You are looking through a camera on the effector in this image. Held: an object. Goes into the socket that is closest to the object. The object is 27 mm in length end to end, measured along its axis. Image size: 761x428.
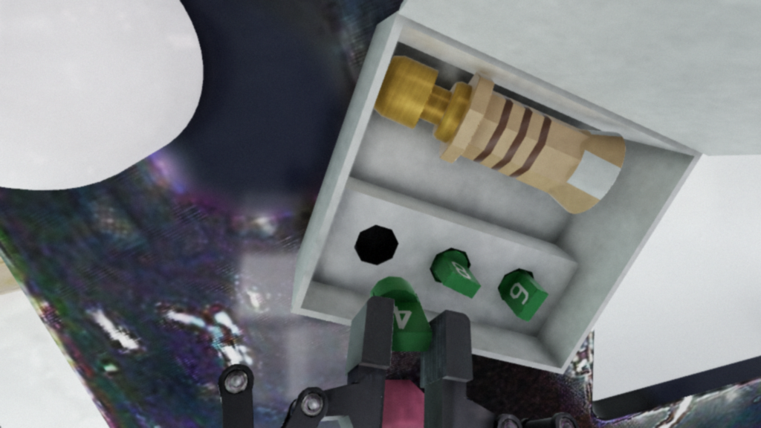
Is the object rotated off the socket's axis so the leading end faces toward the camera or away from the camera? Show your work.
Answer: Leading end at (391, 293)
20 mm back along its center line: (401, 327)
If it were straight, that would be at (402, 328)
The difference has a component of 1.5 px toward the camera
At about 2.62 px/mm, that's 1.5 / 2.62 = 0.6 mm
Its rear end leans asin(0.6 / 20) = 2° that way, so its leading end points away from the camera
=> away
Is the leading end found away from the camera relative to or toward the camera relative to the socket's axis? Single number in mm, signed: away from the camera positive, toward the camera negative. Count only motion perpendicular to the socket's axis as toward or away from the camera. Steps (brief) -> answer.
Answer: Leading end at (391, 293), socket at (376, 245)
Gap along the axis ≈ 31.6 mm
Pushed straight in, it lands at (378, 254)
Its miss has a component of 8.8 px away from the camera
Scale that way ≈ 2.08 px/mm
Offset = 8.8 / 2.08 = 4.2 mm
=> 4.2
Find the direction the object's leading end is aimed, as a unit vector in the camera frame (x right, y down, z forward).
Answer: [-0.13, -0.33, 0.93]
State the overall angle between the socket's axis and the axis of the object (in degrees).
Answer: 2
